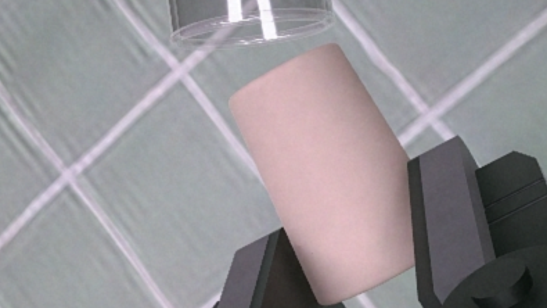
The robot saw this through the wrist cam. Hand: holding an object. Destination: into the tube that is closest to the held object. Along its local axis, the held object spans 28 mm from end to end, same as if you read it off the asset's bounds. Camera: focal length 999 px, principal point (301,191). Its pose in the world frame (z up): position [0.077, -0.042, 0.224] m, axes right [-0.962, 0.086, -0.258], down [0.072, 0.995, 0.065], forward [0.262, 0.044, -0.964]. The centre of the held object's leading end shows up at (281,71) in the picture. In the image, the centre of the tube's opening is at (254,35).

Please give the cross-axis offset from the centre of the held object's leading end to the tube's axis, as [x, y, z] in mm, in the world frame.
[1.4, 0.0, 4.9]
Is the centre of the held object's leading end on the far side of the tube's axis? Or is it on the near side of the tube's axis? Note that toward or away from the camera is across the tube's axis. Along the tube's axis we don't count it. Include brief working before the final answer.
Leading end at (281,71), tube at (254,35)
Gap along the axis ≈ 4.1 mm
Pushed straight in, it lands at (276,37)
Its miss has a component of 5.0 px to the far side
Scale that way ≈ 1.17 px/mm
Offset = 5.0 / 1.17 = 4.3 mm
Answer: far side
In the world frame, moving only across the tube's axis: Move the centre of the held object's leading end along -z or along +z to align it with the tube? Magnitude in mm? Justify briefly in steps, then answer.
Move right ≈ -2.7 mm, along [-0.96, -0.05, -0.28]
Move to the far side ≈ -4.3 mm, along [0.28, 0.03, -0.96]
z: -2.7 × -0.28 + -4.3 × -0.96 = 4.9 mm
Answer: +z, 4.9 mm
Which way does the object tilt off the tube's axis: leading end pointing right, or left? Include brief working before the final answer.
Leading end at (281,71)
20 mm back along its center line: (358,214)
If it were straight, that would be at (303,232)
The difference has a component of 56.8 px right
At about 8.11 px/mm, that's 56.8 / 8.11 = 7.0 mm
Its rear end leans asin(7.0 / 20) = 20° that way, so its leading end points left
Answer: left
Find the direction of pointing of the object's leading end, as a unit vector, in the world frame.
[0.39, -0.92, 0.07]
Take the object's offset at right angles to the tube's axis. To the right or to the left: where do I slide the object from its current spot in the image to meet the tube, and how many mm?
To the left, 2.7 mm
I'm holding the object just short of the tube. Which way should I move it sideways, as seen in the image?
Left.
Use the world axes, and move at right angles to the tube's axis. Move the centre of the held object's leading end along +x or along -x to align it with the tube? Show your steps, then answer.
Move right ≈ -2.7 mm, along [-0.96, -0.05, -0.28]
Move to the far side ≈ -4.3 mm, along [0.28, 0.03, -0.96]
x: -2.7 × -0.96 + -4.3 × 0.28 = 1.4 mm
Answer: +x
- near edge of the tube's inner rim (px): (251,24)
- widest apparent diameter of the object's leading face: 126 px
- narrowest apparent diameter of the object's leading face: 13 px
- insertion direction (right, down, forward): [-0.13, -0.99, -0.02]
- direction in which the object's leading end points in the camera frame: [-0.47, -0.88, -0.01]
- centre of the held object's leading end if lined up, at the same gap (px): (258,70)
